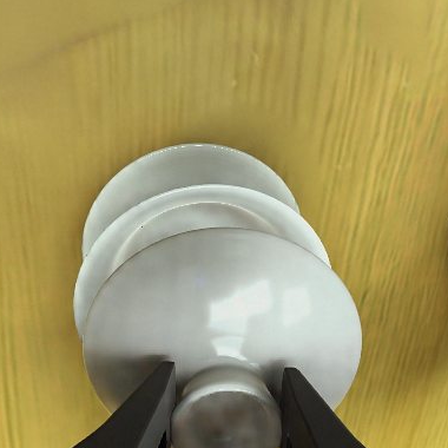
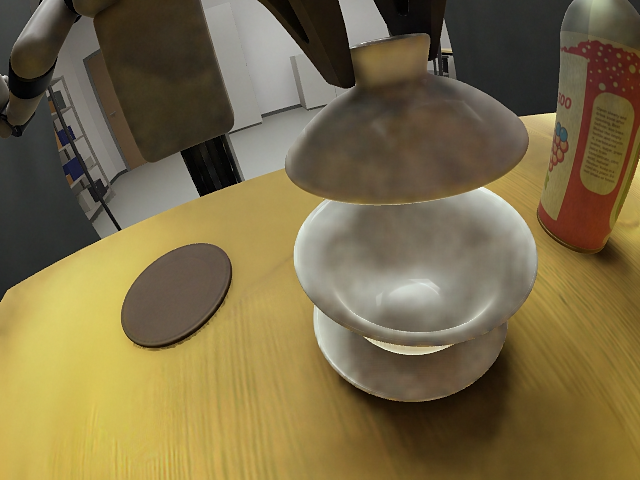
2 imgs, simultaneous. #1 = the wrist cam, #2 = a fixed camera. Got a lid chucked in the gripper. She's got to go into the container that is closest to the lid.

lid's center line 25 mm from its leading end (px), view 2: [385, 52]
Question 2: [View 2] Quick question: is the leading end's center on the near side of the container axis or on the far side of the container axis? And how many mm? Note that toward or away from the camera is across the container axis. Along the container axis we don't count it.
far side, 6 mm
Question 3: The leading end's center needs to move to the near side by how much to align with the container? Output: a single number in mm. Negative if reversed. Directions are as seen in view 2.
6
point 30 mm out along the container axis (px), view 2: [417, 150]
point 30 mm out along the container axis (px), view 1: [220, 365]
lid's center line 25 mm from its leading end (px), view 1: [226, 420]
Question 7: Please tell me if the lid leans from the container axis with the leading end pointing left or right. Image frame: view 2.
right
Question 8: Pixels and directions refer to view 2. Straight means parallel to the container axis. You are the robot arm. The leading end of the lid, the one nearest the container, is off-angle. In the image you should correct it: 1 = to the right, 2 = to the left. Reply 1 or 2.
2
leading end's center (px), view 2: [403, 132]
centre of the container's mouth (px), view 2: [416, 230]
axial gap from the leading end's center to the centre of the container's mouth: 33 mm
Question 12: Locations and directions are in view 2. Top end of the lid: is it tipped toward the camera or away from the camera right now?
toward
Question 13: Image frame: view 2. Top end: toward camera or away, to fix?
away
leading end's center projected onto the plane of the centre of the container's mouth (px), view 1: [208, 289]
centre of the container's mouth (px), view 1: [207, 308]
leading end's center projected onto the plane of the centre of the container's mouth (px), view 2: [406, 219]
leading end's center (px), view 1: [223, 351]
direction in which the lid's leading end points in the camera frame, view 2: [0.31, 0.71, 0.63]
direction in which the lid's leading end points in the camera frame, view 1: [-0.04, -0.40, 0.92]
